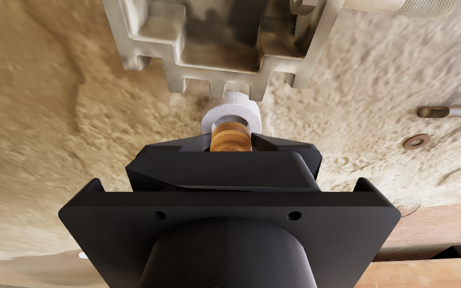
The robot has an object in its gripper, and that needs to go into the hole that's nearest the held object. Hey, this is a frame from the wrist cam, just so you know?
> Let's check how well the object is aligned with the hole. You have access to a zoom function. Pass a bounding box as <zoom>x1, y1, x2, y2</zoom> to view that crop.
<zoom>190, 80, 290, 180</zoom>
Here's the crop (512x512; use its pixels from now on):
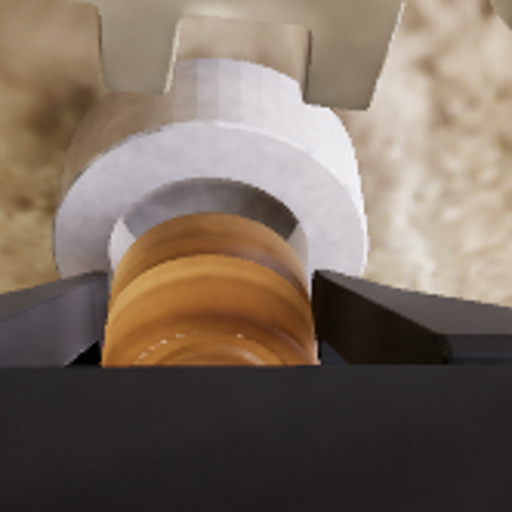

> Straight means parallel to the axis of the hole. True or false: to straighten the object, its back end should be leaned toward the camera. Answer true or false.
false

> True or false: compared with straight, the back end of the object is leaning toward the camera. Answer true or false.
true

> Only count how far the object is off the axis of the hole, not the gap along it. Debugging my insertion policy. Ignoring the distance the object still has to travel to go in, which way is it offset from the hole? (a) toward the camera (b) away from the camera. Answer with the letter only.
b

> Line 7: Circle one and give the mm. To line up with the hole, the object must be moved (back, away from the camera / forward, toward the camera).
Forward, toward the camera, 2.0 mm

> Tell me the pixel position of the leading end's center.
[210, 289]

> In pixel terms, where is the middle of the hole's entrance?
[208, 257]

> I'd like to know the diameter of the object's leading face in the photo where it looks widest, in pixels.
193 px

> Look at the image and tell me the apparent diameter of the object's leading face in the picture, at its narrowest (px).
150 px

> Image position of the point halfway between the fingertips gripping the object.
[210, 307]

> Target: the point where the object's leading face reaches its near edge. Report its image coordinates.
[212, 208]

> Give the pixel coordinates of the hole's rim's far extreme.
[207, 326]

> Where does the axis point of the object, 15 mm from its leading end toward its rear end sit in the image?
[210, 347]

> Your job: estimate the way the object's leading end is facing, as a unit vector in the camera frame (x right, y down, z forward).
[0.00, -0.66, 0.76]

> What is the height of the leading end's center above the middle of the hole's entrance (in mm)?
5.9 mm

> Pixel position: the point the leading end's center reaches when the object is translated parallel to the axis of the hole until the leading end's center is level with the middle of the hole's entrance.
[210, 266]

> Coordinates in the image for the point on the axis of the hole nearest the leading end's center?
[208, 280]

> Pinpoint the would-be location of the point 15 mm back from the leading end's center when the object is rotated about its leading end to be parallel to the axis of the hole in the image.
[208, 352]

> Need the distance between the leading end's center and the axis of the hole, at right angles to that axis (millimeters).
2.0 mm
